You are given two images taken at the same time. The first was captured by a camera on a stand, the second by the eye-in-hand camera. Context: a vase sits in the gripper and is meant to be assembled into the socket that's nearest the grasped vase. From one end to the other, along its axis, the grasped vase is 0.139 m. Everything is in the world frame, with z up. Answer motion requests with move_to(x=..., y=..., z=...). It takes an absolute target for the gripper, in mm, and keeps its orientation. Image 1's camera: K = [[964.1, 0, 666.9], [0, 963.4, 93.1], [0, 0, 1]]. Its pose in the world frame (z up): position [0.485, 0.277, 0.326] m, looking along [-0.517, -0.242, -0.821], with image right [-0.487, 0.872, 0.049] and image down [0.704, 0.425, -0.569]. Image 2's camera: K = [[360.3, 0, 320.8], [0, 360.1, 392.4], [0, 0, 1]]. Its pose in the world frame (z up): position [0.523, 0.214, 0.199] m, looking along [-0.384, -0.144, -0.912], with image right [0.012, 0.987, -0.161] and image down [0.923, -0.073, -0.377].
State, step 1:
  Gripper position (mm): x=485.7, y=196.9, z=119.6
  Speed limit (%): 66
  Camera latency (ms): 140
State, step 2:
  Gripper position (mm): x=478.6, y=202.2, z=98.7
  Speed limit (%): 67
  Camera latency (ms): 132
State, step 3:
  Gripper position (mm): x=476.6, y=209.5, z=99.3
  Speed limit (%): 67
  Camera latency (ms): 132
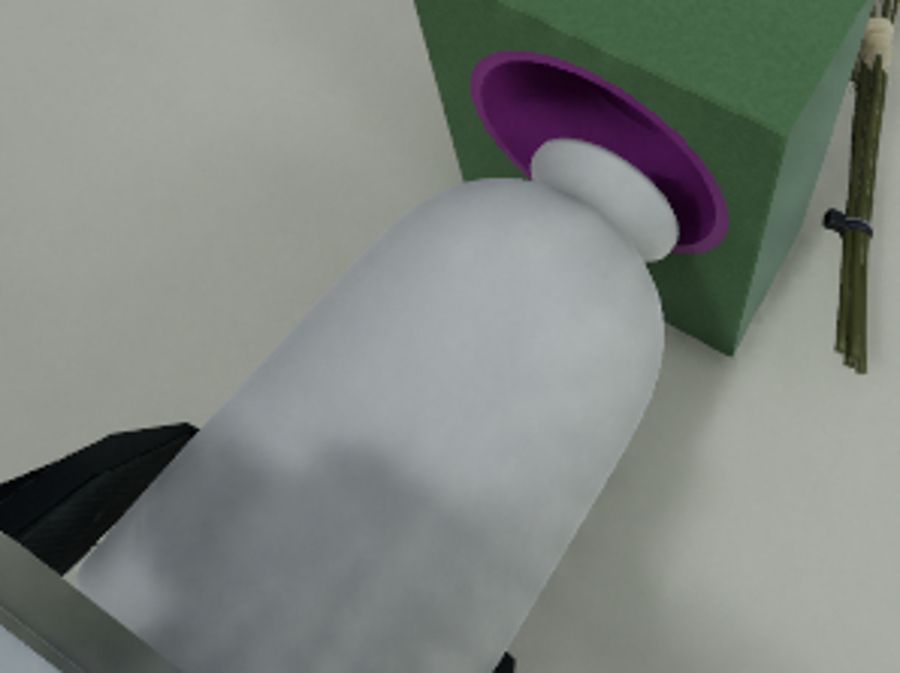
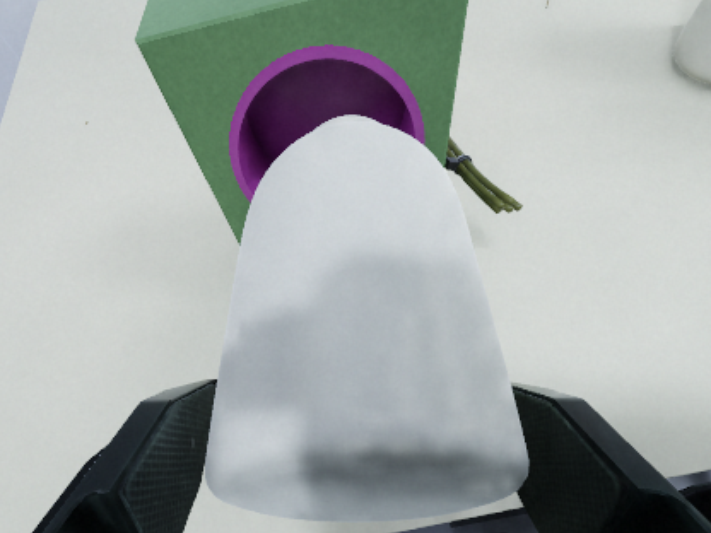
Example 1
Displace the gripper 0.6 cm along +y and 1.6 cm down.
move_to(x=476.6, y=215.5, z=83.3)
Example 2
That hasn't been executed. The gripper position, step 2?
x=478.6, y=202.2, z=98.7
